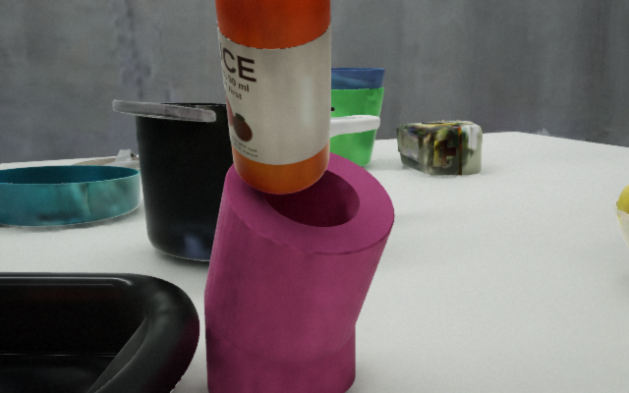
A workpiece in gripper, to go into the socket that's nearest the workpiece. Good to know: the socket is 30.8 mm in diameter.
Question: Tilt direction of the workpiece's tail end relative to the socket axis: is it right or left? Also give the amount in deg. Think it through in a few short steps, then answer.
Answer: Leading end at (282, 170)
50 mm back along its center line: (274, 24)
If it were straight, that would be at (318, 19)
The difference has a component of 40.5 px left
At about 3.83 px/mm, that's 40.5 / 3.83 = 10.6 mm
Its tail end leans asin(10.6 / 50) = 12° that way, so its leading end points right
Final answer: 12° left
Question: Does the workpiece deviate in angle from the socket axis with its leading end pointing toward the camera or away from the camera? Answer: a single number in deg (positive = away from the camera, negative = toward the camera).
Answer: 8
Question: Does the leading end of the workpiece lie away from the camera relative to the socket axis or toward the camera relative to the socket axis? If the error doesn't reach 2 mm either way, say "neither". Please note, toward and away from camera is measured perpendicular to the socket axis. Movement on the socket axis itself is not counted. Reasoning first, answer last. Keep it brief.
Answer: Leading end at (282, 170), socket at (311, 194)
Gap along the axis ≈ 3.8 mm
Pushed straight in, it lands at (279, 179)
Its miss has a component of 5.7 px away from the camera
Scale that way ≈ 1.9 px/mm
Offset = 5.7 / 1.9 = 3.0 mm
Final answer: away
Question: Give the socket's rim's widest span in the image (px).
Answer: 100
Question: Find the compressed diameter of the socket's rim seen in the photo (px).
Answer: 58
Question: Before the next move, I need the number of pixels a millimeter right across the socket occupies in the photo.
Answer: 3.3
